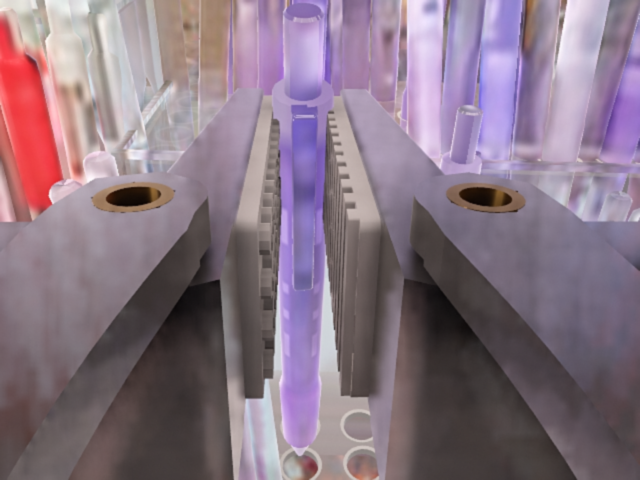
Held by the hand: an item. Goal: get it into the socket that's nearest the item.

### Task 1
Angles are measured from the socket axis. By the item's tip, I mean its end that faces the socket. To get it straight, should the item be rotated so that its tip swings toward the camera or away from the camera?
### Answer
Toward the camera
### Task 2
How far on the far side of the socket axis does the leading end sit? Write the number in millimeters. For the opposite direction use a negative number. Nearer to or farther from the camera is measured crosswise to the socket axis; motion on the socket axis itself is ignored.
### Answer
3.1
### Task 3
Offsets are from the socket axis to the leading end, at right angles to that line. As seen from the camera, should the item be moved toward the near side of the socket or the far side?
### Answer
near
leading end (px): (299, 454)
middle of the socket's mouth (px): (300, 464)
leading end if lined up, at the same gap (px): (300, 462)
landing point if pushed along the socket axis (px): (299, 456)
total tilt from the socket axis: 11.2 degrees
